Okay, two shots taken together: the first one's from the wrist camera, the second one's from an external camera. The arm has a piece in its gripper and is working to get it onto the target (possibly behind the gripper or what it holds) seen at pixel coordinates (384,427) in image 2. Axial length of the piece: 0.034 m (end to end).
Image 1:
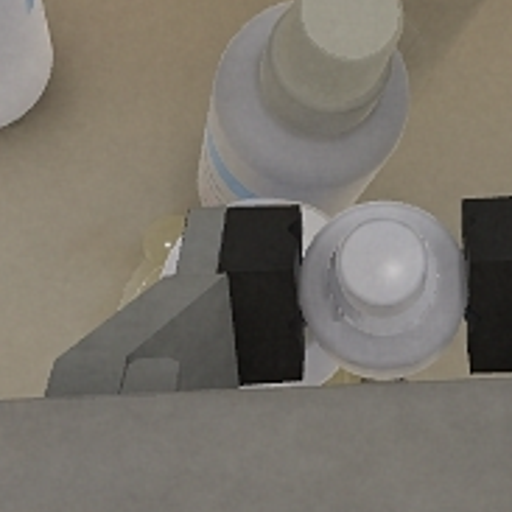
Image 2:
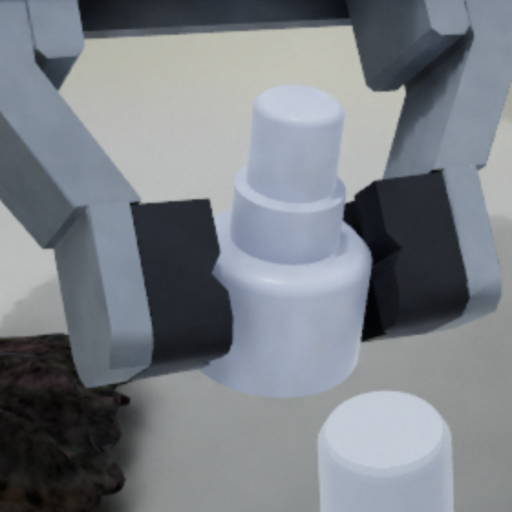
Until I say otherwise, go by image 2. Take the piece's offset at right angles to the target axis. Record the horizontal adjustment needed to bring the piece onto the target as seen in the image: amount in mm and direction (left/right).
13.6 mm right
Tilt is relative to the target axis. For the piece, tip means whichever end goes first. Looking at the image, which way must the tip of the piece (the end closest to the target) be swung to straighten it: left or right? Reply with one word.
right
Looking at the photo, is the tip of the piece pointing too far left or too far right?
It's pointing too far left.
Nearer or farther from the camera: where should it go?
nearer
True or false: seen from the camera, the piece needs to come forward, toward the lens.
True
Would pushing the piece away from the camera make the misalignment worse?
Yes
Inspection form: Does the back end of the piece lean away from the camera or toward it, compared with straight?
The back end leans 3° away from the camera.
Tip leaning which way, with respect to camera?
Toward the camera.
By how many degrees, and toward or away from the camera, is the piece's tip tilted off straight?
3 degrees, toward the camera.
